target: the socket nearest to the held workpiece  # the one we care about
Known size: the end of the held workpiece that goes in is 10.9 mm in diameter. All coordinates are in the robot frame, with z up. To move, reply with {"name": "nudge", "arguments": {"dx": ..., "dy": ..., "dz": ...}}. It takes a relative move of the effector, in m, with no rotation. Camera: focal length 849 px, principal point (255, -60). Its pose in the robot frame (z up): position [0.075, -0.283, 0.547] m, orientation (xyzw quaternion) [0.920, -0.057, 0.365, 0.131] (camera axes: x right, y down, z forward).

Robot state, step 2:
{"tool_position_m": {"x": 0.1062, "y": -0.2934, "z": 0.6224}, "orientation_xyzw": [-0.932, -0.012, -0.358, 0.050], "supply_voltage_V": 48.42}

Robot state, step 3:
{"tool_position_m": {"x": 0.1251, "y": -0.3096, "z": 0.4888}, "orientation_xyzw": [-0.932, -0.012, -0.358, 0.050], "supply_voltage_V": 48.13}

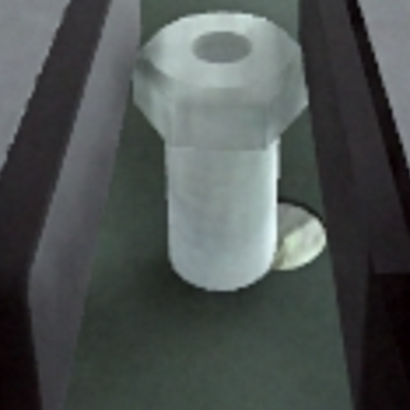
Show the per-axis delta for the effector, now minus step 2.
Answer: {"x": 0.0189, "y": -0.0162, "z": -0.1336}
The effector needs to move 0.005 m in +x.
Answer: {"name": "nudge", "arguments": {"dx": 0.0050, "dy": 0.0000, "dz": 0.0000}}
